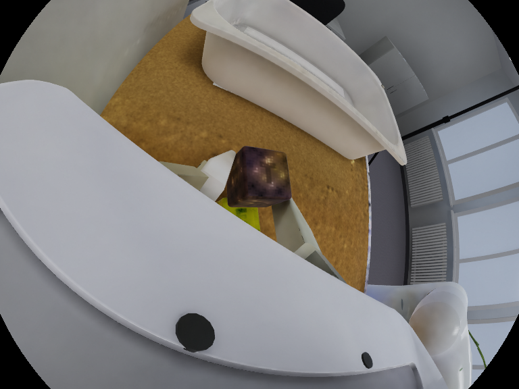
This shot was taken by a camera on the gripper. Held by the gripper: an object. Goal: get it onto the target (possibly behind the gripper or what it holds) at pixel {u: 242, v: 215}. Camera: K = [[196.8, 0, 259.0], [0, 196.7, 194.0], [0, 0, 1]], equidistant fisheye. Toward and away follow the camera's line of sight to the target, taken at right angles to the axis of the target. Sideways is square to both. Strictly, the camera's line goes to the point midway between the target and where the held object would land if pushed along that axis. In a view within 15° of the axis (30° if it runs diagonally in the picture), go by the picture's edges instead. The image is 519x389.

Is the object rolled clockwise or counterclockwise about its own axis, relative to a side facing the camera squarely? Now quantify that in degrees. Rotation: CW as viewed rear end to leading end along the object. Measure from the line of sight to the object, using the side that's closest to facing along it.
clockwise, 31°
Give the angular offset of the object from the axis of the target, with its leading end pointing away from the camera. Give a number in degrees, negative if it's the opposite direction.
0
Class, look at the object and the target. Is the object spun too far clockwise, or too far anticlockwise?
clockwise
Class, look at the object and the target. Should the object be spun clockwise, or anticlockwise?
anticlockwise
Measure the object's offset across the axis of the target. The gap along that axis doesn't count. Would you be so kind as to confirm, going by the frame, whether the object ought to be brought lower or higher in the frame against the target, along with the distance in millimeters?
Lower, 22.3 mm
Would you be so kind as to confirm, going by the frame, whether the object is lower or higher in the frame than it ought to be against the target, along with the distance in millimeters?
Higher, 22.3 mm
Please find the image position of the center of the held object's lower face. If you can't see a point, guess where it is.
(246, 186)
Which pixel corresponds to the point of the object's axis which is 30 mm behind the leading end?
(264, 175)
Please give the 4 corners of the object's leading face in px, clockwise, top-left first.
(225, 163), (263, 167), (266, 207), (227, 207)
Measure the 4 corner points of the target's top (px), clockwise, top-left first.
(223, 197), (256, 197), (261, 232), (226, 236)
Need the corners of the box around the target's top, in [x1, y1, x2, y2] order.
[223, 197, 261, 236]
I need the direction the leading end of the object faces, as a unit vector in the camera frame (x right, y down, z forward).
[-0.48, 0.22, 0.85]
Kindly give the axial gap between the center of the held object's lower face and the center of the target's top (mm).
26.0 mm
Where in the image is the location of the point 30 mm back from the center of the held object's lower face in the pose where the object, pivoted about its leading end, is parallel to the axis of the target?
(264, 175)
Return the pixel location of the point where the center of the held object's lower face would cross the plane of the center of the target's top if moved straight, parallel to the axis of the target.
(234, 193)
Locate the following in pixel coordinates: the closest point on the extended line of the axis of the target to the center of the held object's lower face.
(255, 211)
